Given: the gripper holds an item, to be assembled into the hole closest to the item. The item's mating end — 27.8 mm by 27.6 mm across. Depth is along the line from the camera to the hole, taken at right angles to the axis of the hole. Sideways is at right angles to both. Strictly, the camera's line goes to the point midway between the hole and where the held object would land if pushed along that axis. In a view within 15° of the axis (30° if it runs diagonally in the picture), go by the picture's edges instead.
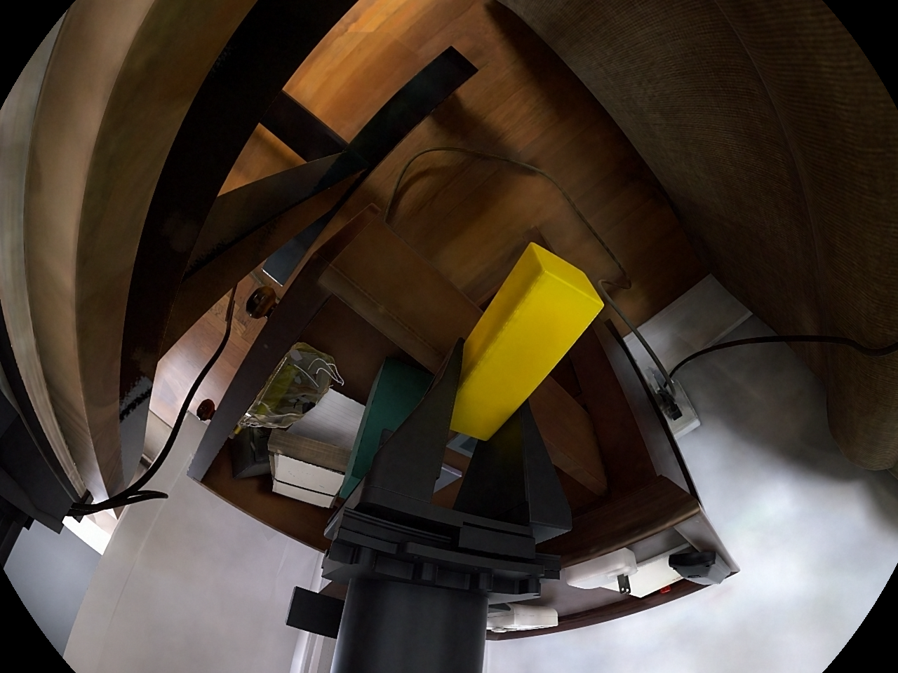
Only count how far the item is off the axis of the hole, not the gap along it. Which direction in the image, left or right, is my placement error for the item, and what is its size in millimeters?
Right, 12 mm
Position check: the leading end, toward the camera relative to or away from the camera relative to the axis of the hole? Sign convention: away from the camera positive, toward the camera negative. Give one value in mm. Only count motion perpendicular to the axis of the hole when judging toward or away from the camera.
-15
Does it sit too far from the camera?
No.
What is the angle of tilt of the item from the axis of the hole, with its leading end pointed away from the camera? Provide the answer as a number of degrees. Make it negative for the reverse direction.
0.7
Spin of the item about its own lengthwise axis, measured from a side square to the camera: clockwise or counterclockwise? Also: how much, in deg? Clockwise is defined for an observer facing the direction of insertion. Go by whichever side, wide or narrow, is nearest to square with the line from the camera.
Counterclockwise, 27.0 degrees
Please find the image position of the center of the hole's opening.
[401, 454]
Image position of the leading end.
[461, 411]
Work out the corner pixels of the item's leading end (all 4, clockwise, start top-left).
[437, 381], [485, 400], [487, 443], [433, 424]
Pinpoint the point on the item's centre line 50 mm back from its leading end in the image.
[521, 335]
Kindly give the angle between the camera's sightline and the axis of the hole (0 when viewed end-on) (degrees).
37.5 degrees
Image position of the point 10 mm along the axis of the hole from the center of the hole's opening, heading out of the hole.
[406, 446]
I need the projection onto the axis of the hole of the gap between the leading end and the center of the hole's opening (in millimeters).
74 mm
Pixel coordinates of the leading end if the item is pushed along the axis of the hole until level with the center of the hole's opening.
[404, 480]
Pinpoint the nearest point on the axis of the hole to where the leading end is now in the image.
[454, 382]
